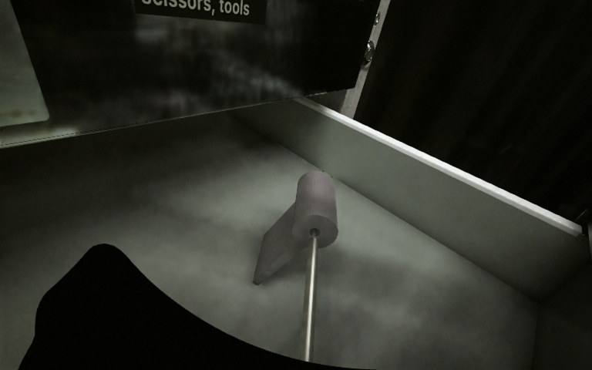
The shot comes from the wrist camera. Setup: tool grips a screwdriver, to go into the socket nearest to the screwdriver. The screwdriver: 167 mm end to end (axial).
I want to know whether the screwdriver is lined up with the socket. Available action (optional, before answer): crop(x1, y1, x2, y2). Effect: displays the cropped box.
crop(270, 200, 370, 300)
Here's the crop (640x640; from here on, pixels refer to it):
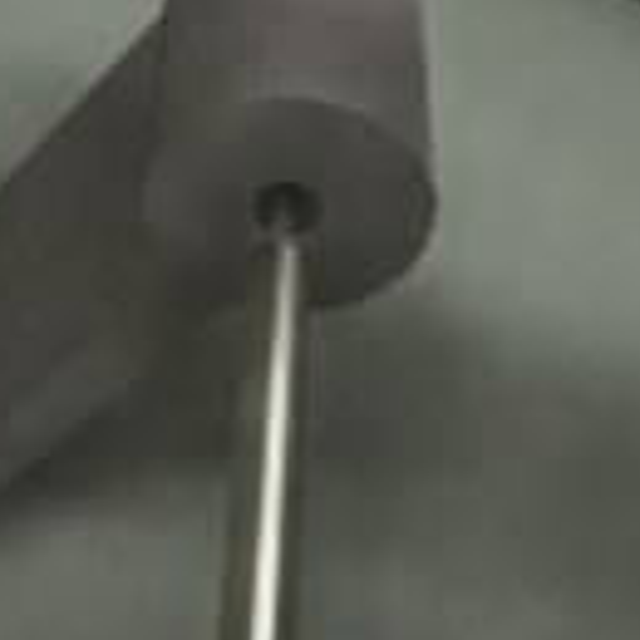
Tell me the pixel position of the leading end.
x=281, y=256
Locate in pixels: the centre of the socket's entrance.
x=287, y=210
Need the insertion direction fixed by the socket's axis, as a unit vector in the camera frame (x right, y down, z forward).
[0.08, -0.56, 0.83]
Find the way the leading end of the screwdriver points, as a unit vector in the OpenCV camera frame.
[0.10, -0.57, 0.82]
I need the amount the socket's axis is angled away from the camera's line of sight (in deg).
44°
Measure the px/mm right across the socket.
13.3
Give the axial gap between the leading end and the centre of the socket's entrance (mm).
2.8 mm
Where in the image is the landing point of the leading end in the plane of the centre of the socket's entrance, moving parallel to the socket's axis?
x=282, y=229
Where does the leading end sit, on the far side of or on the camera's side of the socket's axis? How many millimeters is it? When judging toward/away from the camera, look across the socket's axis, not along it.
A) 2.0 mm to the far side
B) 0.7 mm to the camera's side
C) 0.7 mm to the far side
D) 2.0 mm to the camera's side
A
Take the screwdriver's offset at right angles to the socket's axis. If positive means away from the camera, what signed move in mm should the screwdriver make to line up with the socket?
-2.0 mm
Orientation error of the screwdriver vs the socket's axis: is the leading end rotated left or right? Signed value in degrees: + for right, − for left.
1
